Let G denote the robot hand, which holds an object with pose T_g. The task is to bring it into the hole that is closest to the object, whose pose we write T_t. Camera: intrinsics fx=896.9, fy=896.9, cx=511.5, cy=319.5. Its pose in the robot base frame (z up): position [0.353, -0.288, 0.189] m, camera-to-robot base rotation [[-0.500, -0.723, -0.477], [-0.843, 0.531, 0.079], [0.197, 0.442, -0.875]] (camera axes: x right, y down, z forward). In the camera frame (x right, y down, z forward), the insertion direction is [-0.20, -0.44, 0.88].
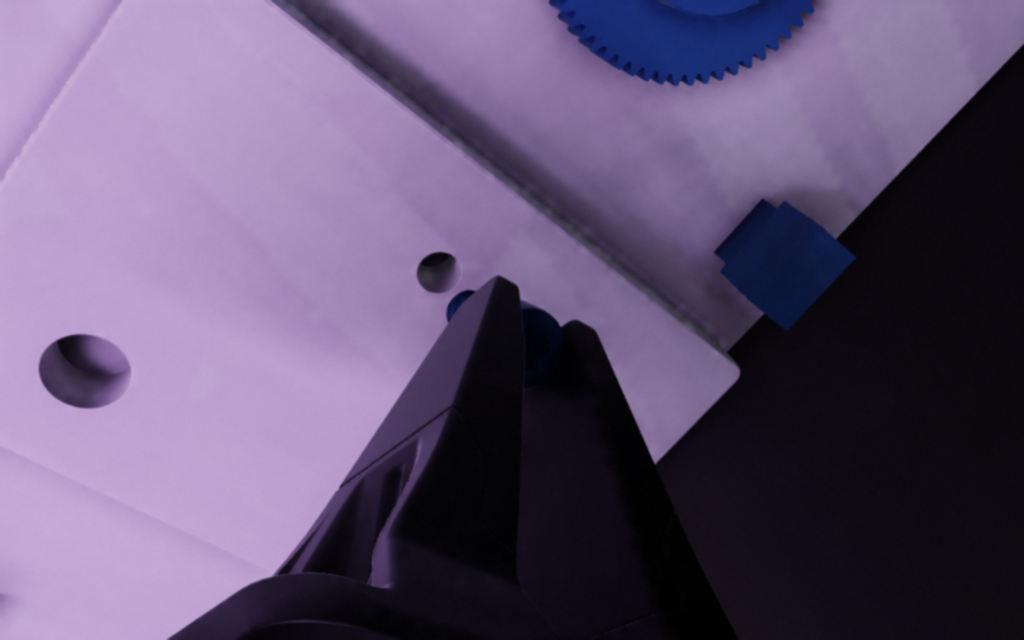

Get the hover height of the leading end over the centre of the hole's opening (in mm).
22.3 mm
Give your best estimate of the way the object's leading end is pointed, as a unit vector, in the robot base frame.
[-0.09, 0.28, -0.95]
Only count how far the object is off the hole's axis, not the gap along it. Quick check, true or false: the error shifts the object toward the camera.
True
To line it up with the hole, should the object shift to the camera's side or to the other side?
the other side
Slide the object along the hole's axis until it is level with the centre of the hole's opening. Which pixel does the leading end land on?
[450, 264]
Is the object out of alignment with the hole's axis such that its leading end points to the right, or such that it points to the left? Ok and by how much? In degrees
Left, 14°
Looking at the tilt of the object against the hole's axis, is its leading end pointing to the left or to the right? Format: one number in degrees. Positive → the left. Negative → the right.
+14
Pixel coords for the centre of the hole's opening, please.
[439, 273]
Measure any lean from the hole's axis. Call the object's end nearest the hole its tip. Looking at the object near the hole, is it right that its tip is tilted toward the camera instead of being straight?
No
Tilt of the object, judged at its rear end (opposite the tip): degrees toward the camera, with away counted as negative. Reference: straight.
10°
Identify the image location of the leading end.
[466, 311]
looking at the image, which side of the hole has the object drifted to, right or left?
right
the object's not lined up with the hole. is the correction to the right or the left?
to the left
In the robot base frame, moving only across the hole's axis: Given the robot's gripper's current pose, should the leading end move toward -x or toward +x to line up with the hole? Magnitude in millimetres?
-x, 0.4 mm
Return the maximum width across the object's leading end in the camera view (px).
45 px
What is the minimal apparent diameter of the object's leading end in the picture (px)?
41 px
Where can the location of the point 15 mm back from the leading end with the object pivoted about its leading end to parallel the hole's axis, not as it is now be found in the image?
[480, 350]
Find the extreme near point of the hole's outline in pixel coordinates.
[432, 253]
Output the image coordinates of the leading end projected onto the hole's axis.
[454, 321]
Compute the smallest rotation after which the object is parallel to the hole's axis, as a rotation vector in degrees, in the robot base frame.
[-17, -5, 0]
